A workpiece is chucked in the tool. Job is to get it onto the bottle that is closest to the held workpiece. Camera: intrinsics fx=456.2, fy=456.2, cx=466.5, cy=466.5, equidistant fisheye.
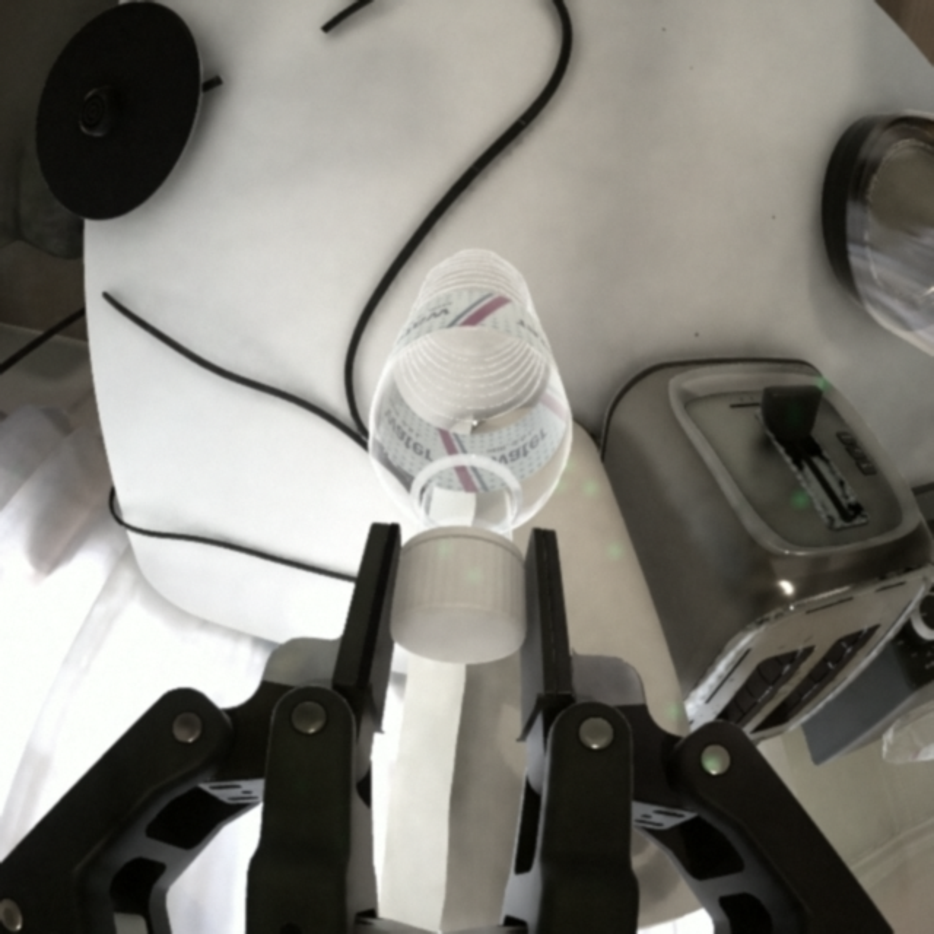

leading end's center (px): (460, 565)
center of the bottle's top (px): (463, 551)
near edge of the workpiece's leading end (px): (462, 525)
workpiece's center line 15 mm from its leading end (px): (457, 626)
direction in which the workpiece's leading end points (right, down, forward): [0.03, -0.68, 0.73]
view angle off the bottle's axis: 48°
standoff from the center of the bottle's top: 5 mm
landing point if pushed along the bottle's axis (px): (461, 550)
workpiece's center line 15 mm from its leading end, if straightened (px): (458, 623)
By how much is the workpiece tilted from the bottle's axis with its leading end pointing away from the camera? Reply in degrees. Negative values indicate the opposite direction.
-5
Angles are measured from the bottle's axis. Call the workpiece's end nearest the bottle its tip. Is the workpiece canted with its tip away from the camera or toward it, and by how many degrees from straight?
Tip toward the camera, 5°
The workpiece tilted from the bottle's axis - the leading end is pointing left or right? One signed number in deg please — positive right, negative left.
0
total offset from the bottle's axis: 1 mm
